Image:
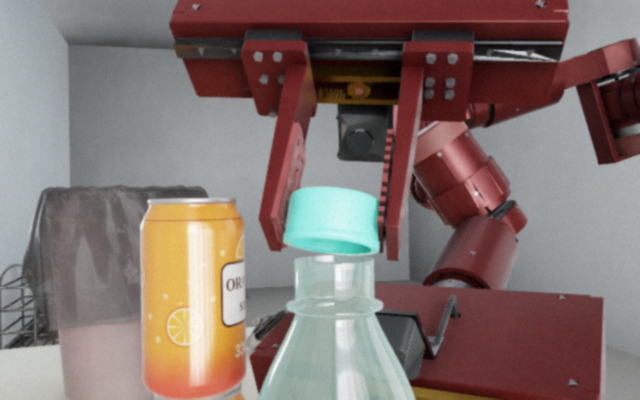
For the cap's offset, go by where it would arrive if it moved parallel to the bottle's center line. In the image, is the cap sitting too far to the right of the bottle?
No
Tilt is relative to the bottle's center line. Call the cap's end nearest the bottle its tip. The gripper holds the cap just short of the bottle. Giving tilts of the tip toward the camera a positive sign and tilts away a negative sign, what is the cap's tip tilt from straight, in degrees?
+14°
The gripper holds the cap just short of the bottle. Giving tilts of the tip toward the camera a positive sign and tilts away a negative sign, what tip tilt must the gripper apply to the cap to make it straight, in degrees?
-14°
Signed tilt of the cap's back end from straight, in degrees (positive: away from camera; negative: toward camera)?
+14°
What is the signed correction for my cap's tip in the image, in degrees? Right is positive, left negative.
7°
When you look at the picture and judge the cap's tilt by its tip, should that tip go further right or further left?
The tip should go further right.
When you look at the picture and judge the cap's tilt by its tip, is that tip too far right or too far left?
The tip is too far left.
